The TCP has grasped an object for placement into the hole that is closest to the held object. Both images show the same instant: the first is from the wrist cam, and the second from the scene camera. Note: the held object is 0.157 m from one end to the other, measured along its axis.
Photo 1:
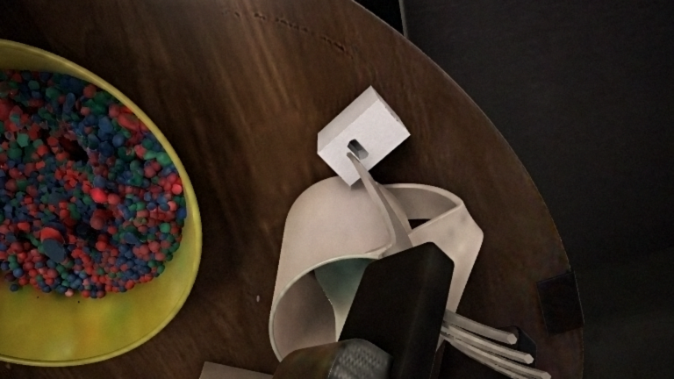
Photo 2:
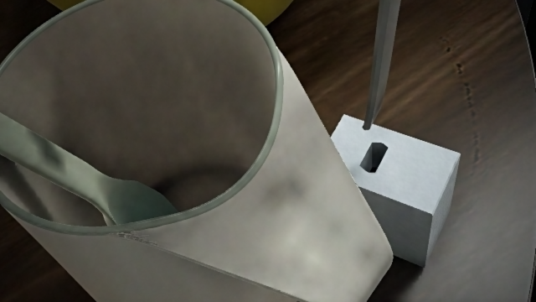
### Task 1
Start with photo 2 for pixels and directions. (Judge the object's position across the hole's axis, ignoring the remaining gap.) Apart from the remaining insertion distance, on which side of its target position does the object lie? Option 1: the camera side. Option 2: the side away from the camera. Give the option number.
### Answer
2
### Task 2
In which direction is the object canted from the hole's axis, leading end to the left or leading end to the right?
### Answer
Left
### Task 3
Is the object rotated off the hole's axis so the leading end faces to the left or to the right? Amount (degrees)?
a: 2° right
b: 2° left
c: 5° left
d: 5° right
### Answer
c
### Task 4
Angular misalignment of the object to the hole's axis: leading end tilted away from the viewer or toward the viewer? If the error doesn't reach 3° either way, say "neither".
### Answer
Away
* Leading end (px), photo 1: (353, 159)
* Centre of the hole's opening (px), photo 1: (357, 149)
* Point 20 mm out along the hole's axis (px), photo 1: (360, 162)
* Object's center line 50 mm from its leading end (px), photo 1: (374, 193)
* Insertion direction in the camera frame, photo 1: [-0.03, -0.38, 0.92]
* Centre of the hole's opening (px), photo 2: (373, 157)
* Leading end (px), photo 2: (371, 119)
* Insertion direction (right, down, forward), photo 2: [0.14, 0.57, 0.81]
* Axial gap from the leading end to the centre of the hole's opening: 1.67 cm
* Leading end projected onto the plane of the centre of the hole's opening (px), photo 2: (371, 149)
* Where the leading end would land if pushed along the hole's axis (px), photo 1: (351, 148)
